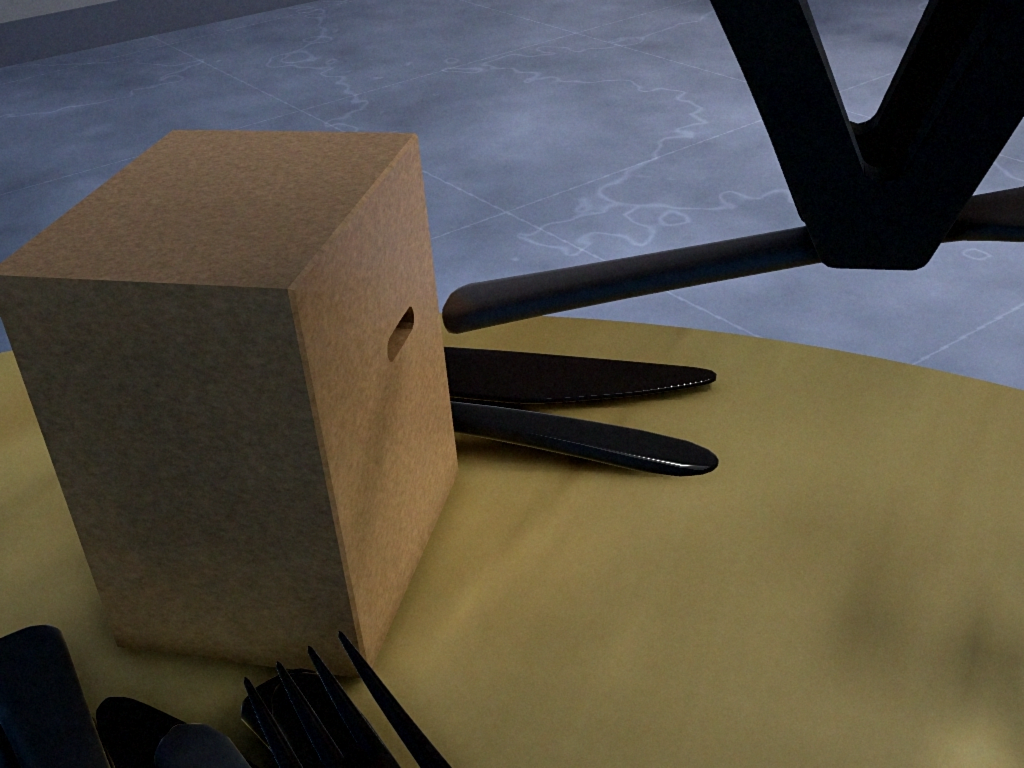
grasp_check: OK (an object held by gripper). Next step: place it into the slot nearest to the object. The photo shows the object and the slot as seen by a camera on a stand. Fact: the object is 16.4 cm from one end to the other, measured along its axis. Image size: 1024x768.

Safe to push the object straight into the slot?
Not yet. Swing the object's rear end 12° toward the bottom of the picture and 7° away from the viewer, pivoting on its leading end. Move the object 4.4 mm toward the bottom of the picture and 3.5 mm away from the viewer. Then guide it straight in.
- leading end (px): [450, 310]
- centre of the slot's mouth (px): [401, 333]
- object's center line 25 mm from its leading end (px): [591, 285]
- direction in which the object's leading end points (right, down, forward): [-0.93, 0.14, 0.35]
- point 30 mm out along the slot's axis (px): [570, 343]
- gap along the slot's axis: 9.7 mm
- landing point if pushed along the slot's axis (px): [395, 307]
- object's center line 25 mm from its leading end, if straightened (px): [596, 317]
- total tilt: 14°
